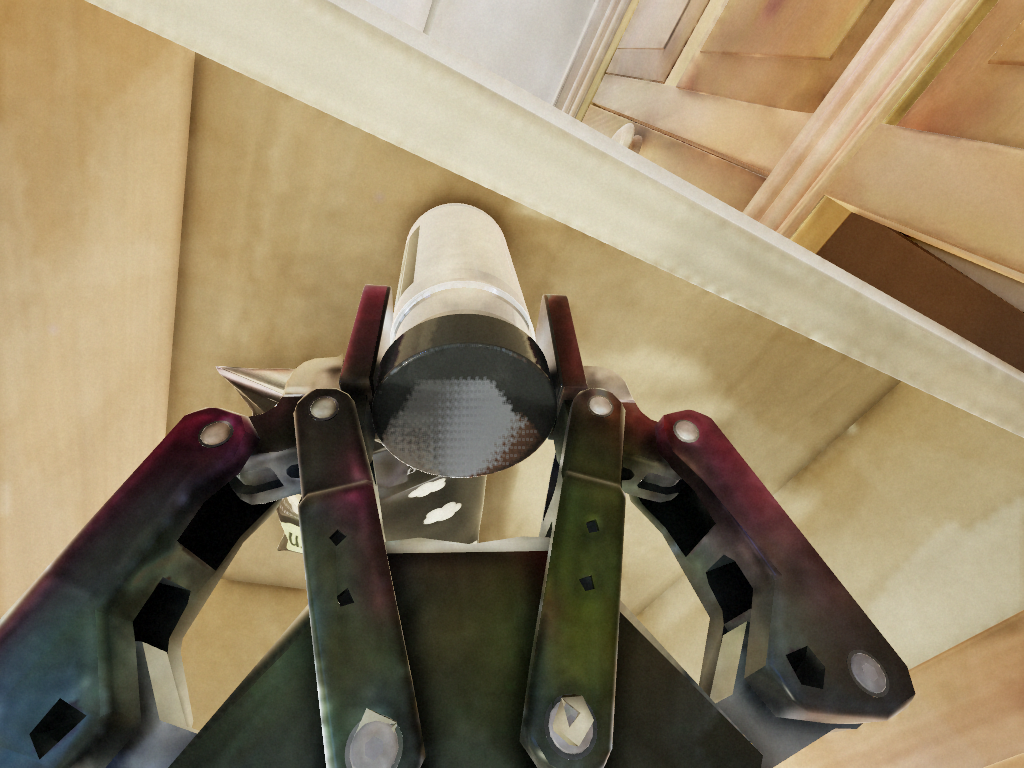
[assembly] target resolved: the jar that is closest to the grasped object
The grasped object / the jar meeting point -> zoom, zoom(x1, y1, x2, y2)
zoom(370, 250, 650, 530)
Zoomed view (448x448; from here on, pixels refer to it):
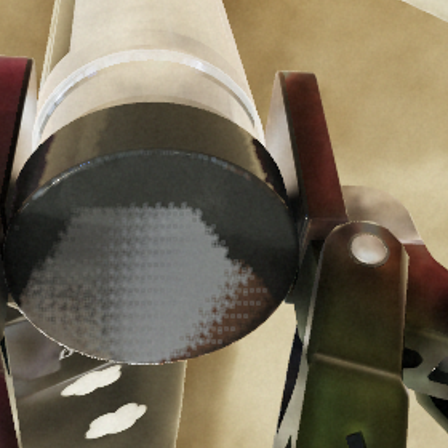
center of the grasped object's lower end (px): (152, 218)
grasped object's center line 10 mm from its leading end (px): (154, 260)
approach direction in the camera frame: [-0.11, -0.59, 0.80]
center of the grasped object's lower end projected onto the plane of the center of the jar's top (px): (151, 200)
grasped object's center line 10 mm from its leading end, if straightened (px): (154, 257)
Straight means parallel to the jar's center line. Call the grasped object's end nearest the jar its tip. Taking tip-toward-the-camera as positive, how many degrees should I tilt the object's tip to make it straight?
-4 degrees
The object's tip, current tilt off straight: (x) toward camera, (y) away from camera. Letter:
x
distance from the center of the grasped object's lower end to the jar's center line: 0.3 mm
